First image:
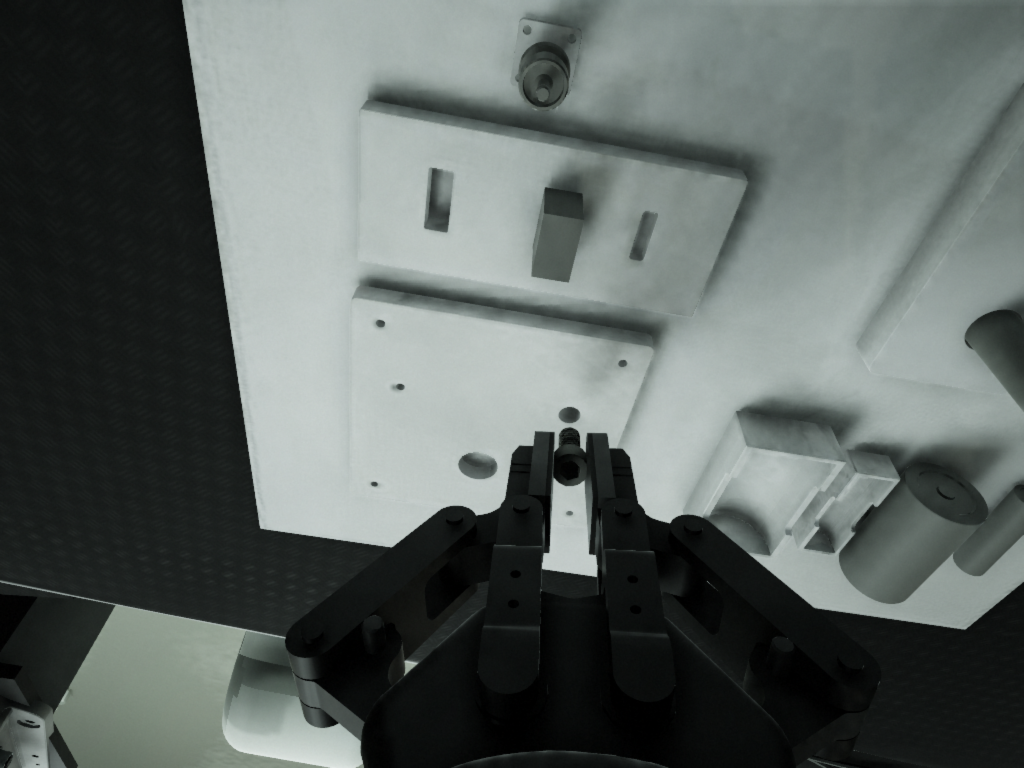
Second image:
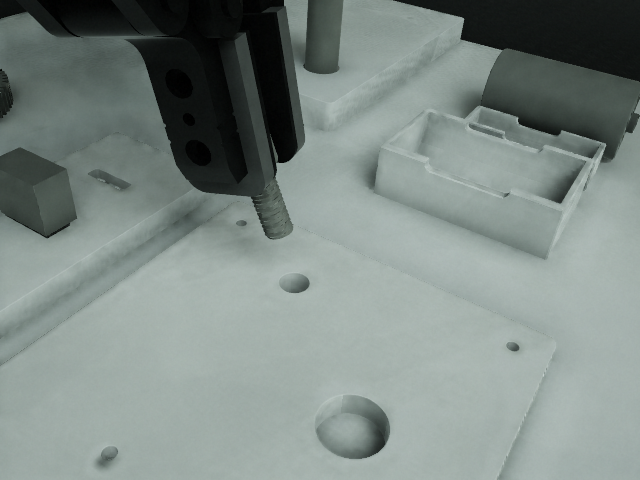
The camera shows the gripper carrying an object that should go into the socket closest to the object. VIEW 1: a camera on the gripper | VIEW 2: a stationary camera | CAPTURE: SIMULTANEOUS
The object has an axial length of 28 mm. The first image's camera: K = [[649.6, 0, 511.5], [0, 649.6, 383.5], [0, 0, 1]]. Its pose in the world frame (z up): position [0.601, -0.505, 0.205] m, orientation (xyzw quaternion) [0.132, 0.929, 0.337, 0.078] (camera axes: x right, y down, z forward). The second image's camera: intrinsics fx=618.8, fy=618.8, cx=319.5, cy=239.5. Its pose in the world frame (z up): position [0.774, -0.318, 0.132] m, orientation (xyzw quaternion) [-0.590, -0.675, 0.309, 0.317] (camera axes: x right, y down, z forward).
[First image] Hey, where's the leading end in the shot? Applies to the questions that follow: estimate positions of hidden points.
(569,436)
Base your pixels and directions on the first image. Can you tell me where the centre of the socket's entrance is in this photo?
(569,415)
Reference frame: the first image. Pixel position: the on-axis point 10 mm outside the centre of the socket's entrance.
(569,432)
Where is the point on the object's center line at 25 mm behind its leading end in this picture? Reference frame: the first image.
(569,466)
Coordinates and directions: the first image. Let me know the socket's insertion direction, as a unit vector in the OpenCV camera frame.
[0.06, -0.65, 0.76]
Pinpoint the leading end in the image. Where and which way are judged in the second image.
(279,231)
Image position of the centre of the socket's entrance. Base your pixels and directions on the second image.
(294,282)
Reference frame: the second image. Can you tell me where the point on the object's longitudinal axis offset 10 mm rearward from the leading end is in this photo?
(267,200)
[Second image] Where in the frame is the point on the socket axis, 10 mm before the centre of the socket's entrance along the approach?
(295,255)
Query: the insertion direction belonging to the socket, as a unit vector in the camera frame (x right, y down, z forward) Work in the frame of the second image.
[-0.06, 0.79, 0.61]
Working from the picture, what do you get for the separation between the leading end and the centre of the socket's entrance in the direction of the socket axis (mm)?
16.7 mm
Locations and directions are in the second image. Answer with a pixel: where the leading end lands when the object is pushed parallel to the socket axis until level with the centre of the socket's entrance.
(278,278)
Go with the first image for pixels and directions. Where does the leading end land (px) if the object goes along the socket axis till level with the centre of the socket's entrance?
(568,406)
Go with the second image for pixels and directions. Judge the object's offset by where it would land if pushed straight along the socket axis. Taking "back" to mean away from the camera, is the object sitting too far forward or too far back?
too far back
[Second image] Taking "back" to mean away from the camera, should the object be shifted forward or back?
forward
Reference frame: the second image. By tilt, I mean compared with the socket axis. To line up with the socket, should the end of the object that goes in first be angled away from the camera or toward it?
away
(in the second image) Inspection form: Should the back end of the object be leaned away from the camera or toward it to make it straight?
The back end should be leaned 8° toward the camera.
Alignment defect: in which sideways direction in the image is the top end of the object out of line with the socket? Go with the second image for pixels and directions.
Left
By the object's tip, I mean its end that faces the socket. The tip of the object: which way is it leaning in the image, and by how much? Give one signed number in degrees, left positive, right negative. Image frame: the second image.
-19°
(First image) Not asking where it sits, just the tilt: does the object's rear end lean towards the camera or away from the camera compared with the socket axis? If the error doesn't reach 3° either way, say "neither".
towards
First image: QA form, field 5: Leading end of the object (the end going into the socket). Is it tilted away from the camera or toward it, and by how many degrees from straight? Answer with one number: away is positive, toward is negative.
21°
